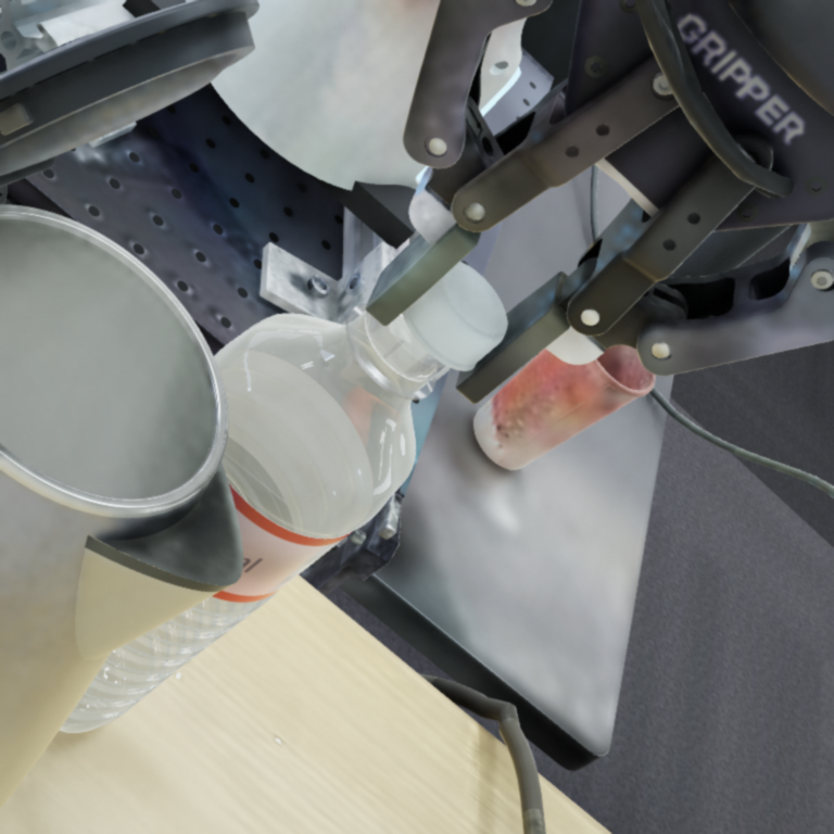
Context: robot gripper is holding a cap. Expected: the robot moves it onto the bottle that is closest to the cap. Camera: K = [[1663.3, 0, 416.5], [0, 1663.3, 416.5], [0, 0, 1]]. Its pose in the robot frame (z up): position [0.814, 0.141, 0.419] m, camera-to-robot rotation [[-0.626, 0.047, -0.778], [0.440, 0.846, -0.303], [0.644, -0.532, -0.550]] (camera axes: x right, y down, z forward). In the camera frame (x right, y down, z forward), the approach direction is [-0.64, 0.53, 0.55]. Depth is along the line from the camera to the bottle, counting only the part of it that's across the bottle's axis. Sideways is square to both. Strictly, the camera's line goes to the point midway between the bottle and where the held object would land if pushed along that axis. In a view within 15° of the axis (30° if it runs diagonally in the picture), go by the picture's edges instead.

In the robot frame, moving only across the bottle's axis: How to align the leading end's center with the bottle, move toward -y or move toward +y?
-y

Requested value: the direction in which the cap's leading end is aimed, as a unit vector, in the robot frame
[0.00, -0.01, -1.00]

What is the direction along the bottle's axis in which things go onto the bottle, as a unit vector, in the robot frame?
[0.00, 0.00, -1.00]

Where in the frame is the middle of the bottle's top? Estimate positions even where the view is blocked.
x=419, y=326

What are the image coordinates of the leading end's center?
x=441, y=325

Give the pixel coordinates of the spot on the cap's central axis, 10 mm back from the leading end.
x=466, y=303

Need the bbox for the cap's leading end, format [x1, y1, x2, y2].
[399, 279, 482, 371]

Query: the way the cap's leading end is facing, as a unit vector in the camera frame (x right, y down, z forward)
[-0.65, 0.52, 0.55]

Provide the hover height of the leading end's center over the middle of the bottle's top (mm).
6.1

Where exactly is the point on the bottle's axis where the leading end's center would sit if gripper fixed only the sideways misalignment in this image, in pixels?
x=434, y=313

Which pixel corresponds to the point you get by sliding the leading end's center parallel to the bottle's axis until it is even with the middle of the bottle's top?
x=426, y=338
